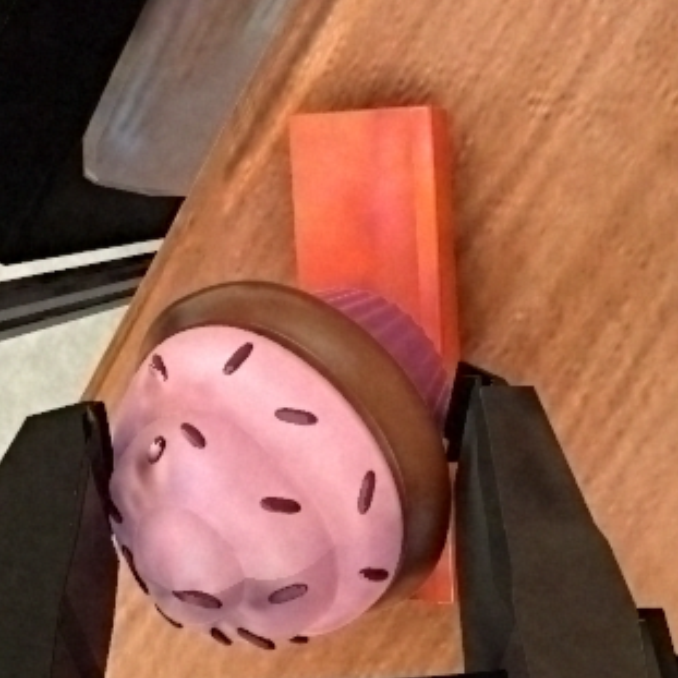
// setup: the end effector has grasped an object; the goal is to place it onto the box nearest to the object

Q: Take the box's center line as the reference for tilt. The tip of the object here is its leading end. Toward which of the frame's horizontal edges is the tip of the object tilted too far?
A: Toward the top edge

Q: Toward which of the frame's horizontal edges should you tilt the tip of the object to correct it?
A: Toward the bottom edge

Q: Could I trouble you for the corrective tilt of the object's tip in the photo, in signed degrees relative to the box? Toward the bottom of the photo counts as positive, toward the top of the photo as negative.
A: +15.5°

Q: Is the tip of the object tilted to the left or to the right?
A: The tip is tilted to the right.

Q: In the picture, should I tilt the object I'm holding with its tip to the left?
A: Yes

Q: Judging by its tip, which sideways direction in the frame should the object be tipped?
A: Left

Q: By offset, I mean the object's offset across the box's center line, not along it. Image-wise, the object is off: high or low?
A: High

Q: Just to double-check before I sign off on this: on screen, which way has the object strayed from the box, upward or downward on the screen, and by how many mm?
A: Upward, 2 mm

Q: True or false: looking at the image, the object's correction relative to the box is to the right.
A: False

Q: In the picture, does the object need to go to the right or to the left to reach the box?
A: It needs to go to the left.
